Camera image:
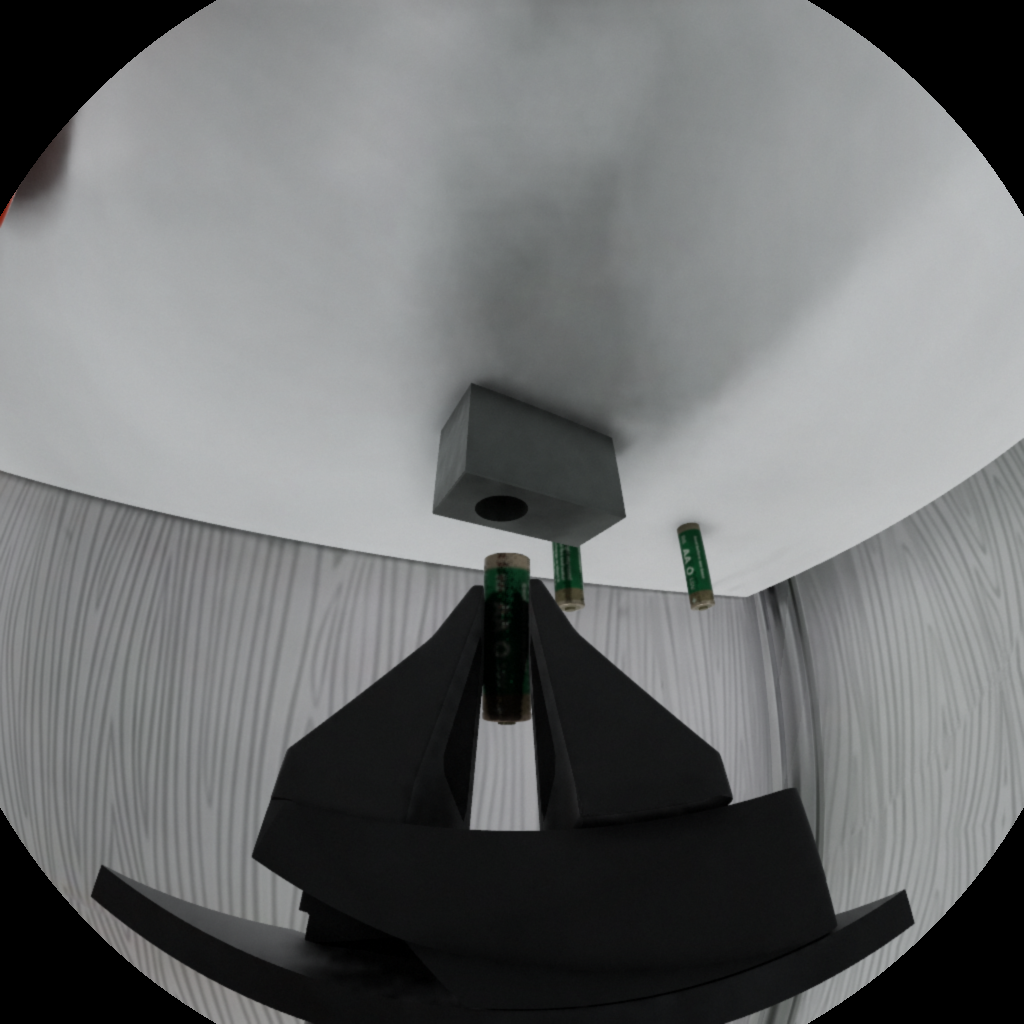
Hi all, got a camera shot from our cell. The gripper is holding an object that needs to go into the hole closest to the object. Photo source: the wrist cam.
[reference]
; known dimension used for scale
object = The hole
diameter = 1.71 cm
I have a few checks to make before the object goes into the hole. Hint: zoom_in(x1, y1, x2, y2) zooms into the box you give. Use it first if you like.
zoom_in(350, 420, 690, 760)
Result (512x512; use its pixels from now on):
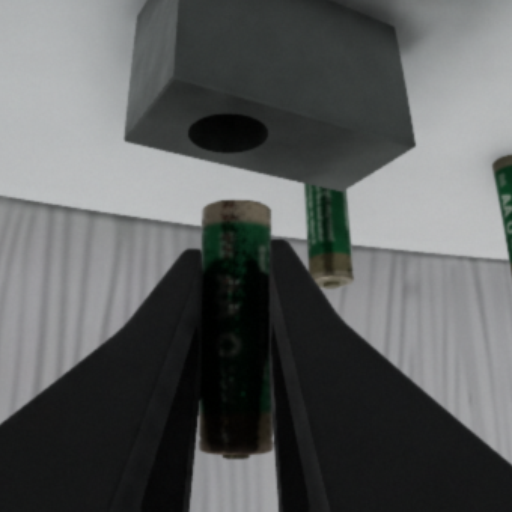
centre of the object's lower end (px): (236,207)
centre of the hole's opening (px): (228,134)
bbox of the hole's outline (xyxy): [188, 113, 268, 153]
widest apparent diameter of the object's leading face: 69 px
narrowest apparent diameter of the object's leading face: 20 px
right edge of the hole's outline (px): (268,134)
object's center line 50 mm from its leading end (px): (236,456)
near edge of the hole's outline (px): (227,113)
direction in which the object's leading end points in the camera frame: [0.00, -0.92, 0.39]

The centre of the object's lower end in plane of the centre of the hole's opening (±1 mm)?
no
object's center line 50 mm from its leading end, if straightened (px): (238,458)
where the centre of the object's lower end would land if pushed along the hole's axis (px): (236,139)

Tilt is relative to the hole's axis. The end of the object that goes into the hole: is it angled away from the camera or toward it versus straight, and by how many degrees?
Toward the camera, 6°

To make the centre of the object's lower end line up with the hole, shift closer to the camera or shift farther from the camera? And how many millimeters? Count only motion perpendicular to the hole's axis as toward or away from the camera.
closer, 2.1 mm

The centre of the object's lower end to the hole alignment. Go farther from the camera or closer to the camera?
closer

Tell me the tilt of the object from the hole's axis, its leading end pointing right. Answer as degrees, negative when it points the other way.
1
